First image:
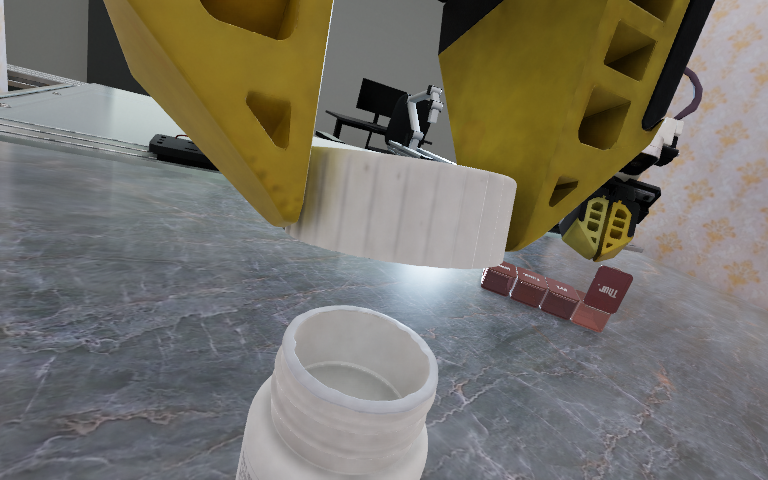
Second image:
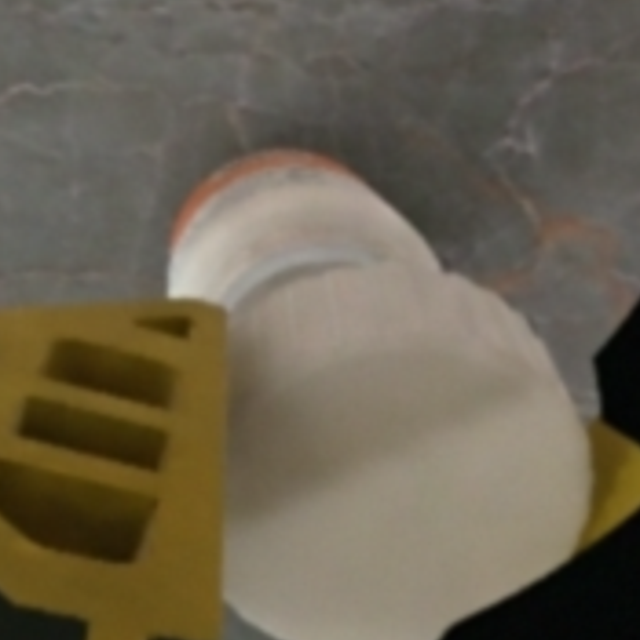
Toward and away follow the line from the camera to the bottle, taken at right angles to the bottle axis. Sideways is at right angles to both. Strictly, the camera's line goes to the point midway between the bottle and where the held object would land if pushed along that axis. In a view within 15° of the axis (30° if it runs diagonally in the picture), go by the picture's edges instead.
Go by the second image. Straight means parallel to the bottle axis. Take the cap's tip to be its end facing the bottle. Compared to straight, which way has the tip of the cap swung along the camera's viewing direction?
Toward the camera
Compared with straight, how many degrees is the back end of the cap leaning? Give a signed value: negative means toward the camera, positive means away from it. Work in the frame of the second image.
+12°
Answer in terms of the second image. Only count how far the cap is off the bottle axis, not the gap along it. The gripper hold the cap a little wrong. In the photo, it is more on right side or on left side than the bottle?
Right side
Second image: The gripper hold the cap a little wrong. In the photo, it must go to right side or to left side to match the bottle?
Left side
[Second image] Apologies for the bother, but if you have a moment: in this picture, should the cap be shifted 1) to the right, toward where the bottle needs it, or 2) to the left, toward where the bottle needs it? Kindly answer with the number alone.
2
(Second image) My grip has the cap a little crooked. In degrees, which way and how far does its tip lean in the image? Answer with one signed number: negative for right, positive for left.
-6°
